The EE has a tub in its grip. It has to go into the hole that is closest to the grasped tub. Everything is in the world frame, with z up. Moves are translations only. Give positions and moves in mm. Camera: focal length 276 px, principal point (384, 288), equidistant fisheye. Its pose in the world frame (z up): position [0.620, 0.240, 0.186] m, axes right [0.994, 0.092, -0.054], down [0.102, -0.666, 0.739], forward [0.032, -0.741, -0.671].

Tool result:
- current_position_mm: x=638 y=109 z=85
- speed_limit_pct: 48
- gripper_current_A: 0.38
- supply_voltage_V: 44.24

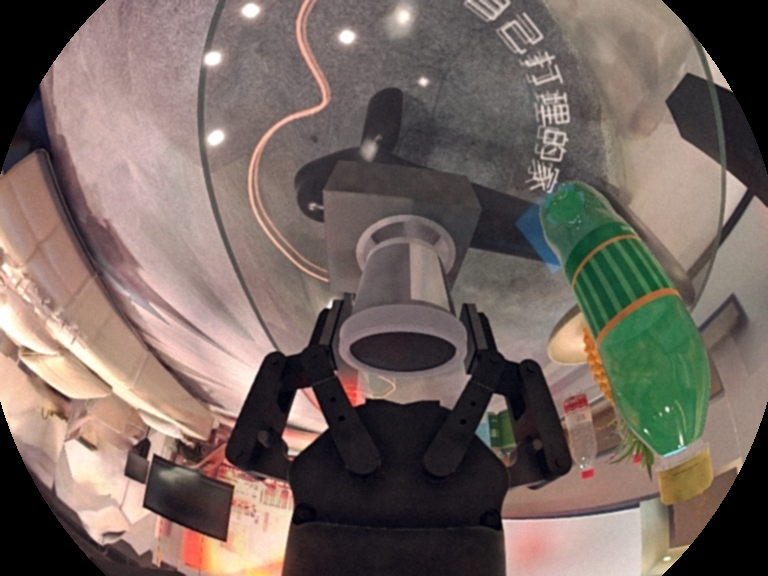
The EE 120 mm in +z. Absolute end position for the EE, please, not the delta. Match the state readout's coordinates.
x=638 y=109 z=205

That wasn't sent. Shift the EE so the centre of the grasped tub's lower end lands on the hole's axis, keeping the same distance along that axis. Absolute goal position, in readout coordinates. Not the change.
x=639 y=109 z=85
